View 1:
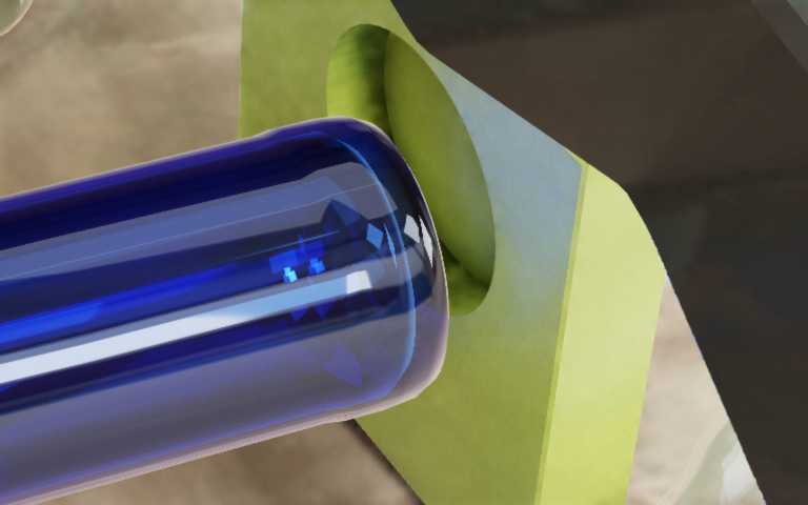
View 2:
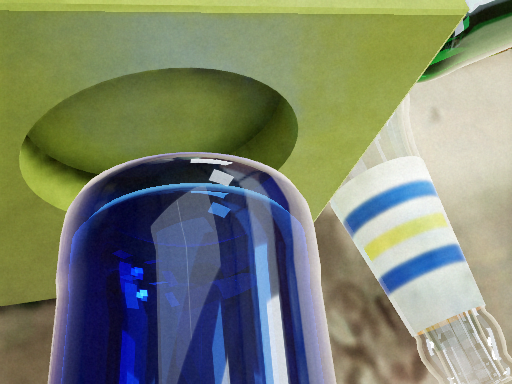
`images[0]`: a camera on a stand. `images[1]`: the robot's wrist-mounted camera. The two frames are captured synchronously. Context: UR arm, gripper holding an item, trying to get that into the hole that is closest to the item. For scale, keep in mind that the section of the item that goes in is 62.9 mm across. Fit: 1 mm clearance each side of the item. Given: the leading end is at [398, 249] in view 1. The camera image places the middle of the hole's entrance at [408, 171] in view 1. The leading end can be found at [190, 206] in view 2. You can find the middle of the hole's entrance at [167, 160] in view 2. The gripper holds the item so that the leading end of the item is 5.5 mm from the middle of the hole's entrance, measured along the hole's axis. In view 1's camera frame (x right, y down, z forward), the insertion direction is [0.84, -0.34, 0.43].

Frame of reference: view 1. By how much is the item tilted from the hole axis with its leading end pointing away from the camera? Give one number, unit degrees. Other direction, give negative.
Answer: -5
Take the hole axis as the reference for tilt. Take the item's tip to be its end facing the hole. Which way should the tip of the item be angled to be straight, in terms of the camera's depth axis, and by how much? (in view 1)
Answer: Away from the camera, 5°
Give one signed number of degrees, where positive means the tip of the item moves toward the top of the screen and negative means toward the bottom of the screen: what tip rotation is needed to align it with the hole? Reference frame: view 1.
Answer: 7
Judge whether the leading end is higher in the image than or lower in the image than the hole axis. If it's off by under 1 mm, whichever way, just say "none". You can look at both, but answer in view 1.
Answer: Lower
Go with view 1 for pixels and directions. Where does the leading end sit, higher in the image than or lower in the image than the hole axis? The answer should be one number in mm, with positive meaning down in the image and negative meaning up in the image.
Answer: 14.6
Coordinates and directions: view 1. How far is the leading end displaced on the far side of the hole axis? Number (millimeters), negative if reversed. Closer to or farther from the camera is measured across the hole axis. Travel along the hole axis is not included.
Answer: 7.1
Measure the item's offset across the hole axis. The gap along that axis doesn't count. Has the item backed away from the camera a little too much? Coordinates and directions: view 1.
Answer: Yes
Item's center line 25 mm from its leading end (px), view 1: [289, 278]
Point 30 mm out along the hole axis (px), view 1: [286, 219]
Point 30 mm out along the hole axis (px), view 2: [189, 277]
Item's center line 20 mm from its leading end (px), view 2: [192, 278]
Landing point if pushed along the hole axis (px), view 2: [187, 188]
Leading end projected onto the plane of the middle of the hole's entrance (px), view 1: [420, 240]
